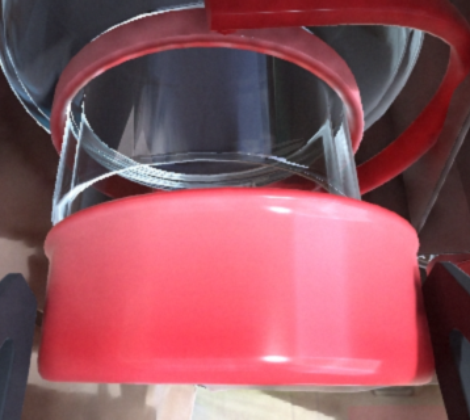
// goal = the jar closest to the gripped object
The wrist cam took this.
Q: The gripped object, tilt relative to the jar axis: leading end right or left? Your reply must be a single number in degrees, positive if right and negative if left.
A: 0

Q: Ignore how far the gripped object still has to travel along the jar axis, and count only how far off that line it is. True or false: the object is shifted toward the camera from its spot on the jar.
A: True

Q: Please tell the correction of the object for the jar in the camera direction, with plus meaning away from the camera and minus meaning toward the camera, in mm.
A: +2.2 mm

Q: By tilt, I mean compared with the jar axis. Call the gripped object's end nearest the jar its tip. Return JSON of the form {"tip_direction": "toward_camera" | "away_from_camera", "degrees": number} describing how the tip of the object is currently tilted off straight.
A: {"tip_direction": "toward_camera", "degrees": 4}

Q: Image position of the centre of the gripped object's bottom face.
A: (226, 257)

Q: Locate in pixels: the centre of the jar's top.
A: (205, 237)

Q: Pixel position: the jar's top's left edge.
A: (58, 238)

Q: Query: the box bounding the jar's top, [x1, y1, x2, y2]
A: [52, 157, 362, 279]

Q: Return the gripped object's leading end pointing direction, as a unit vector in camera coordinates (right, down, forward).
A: [0.01, -0.93, 0.36]

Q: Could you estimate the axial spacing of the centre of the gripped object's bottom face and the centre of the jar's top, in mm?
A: 7.8

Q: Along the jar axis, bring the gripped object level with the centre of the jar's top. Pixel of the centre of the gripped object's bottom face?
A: (226, 234)

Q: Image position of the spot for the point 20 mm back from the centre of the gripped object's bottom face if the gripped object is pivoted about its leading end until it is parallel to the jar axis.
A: (227, 320)
